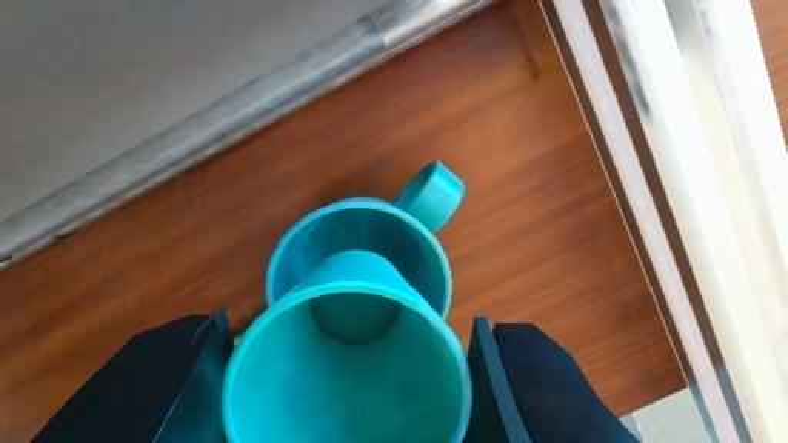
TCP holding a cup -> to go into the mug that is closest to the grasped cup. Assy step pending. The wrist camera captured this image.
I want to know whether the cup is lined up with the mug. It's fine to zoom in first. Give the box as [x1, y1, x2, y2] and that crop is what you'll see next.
[180, 93, 530, 443]
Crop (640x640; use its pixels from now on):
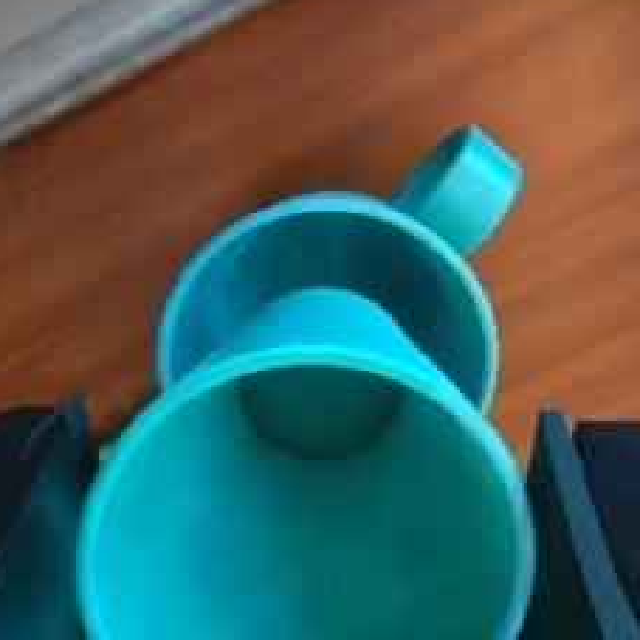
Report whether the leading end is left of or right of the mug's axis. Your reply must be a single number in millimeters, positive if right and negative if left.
-1.1
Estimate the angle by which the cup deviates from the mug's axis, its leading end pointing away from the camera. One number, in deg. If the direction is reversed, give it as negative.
6.8
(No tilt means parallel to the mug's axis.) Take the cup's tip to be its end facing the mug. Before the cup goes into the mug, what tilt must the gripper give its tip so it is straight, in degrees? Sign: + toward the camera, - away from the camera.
+6.8°
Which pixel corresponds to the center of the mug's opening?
[329, 366]
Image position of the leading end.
[322, 375]
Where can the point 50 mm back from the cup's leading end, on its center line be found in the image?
[311, 550]
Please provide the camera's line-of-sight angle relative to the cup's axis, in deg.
19.1 deg
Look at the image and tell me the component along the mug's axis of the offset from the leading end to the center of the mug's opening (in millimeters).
4.6 mm
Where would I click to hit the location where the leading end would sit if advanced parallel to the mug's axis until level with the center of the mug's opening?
[323, 363]
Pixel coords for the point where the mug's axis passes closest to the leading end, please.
[328, 378]
